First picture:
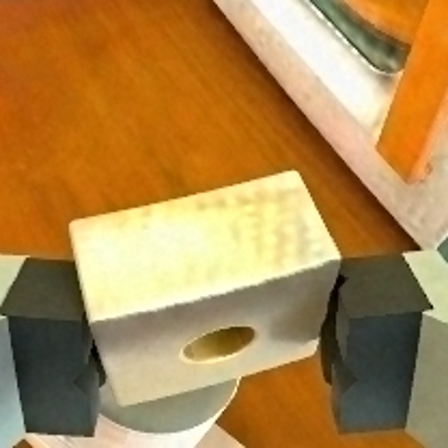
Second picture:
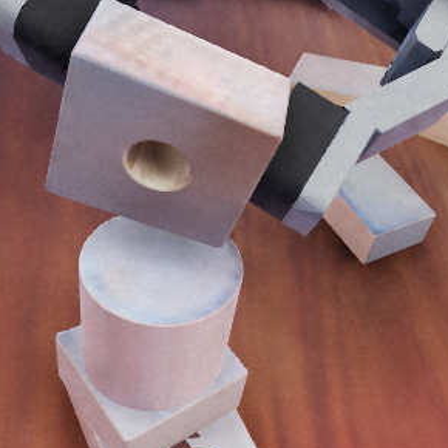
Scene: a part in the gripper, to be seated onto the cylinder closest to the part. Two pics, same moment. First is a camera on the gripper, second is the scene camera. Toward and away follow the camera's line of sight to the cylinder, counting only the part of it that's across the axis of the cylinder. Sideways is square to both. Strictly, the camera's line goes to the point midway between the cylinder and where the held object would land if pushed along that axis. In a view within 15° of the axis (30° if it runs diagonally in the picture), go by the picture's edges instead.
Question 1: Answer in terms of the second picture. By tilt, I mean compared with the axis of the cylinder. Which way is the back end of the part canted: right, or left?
It's canted right.
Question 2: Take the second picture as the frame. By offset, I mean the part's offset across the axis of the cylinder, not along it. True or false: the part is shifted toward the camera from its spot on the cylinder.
False
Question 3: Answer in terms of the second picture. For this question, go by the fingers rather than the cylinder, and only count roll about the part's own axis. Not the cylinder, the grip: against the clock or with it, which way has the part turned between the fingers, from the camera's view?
against
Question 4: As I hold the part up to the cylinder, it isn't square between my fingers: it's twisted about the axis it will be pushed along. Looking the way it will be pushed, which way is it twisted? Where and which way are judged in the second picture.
Counterclockwise
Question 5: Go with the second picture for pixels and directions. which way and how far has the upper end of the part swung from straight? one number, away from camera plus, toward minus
-6°
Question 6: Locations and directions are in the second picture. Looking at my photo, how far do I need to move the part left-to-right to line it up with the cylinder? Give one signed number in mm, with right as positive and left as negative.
+3.9 mm
